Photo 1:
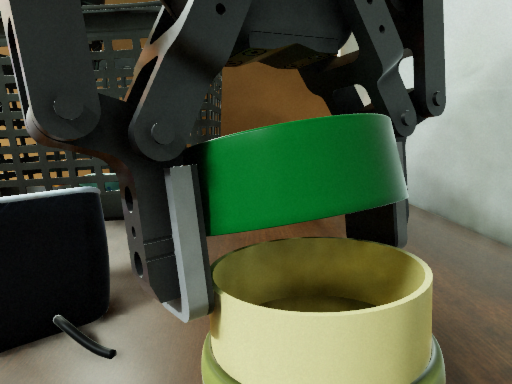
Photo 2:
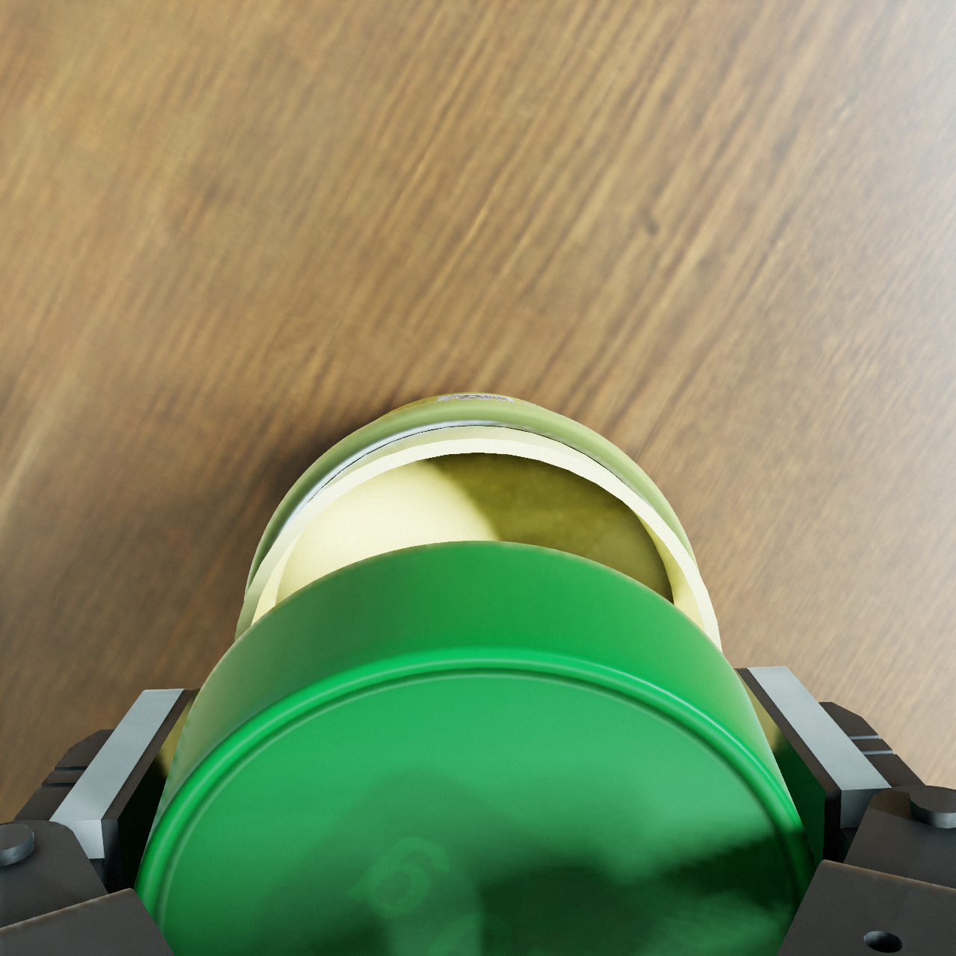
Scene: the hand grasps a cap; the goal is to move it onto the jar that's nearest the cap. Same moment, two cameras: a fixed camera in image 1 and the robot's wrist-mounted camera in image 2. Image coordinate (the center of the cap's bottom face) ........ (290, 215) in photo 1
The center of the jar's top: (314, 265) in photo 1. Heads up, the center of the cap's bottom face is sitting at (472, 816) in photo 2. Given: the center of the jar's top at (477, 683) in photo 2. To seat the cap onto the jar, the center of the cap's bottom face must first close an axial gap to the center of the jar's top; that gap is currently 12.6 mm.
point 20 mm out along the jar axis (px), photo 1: (312, 196)
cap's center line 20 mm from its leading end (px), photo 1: (279, 151)
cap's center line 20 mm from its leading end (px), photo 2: (478, 939)
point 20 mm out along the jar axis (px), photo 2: (481, 739)
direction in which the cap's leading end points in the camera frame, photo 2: [-0.03, -0.33, 0.94]
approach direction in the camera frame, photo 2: [-0.02, -0.12, 0.99]
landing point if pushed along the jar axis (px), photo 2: (471, 774)
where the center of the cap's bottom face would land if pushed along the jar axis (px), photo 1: (292, 255)

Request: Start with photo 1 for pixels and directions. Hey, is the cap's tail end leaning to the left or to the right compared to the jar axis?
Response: left

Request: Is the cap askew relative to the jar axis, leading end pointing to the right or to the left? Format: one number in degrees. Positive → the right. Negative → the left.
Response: 8

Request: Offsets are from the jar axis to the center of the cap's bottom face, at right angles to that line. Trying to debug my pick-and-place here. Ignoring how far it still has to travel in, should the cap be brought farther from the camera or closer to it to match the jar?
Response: Closer

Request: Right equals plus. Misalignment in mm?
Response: -6.5 mm

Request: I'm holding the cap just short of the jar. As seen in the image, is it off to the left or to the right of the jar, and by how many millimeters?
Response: To the left, 6.5 mm

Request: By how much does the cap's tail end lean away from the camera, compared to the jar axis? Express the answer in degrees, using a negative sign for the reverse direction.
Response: 9
